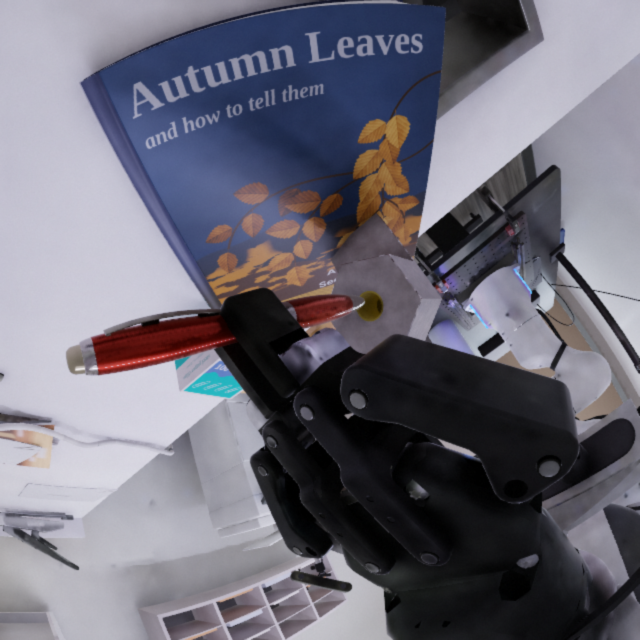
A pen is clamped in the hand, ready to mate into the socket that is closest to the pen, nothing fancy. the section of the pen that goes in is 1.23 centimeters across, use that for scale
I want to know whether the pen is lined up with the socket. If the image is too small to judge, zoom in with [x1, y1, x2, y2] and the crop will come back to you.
[310, 250, 420, 360]
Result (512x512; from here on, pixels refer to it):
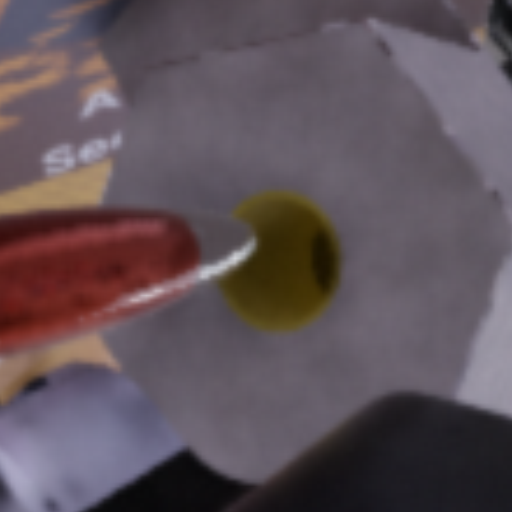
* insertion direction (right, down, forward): [0.59, -0.06, 0.81]
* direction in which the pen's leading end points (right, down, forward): [0.67, -0.15, 0.73]
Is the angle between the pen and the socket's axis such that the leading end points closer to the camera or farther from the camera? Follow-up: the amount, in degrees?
closer, 6°
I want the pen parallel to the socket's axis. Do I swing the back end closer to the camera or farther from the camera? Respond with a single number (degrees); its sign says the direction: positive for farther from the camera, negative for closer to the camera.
-6
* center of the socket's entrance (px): (277, 261)
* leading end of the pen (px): (244, 239)
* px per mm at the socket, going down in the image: 8.3
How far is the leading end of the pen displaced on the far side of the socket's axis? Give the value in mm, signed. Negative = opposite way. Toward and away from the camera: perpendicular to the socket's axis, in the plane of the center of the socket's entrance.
-2
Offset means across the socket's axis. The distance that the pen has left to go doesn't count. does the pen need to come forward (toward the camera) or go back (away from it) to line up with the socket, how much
back, 2 mm
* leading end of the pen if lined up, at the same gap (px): (227, 264)
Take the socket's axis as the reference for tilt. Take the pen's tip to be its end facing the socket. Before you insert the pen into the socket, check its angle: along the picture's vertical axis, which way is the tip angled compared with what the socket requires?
Up
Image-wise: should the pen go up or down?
Down
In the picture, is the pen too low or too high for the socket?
It's too high in the picture.
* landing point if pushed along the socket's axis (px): (293, 237)
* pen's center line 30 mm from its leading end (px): (69, 273)
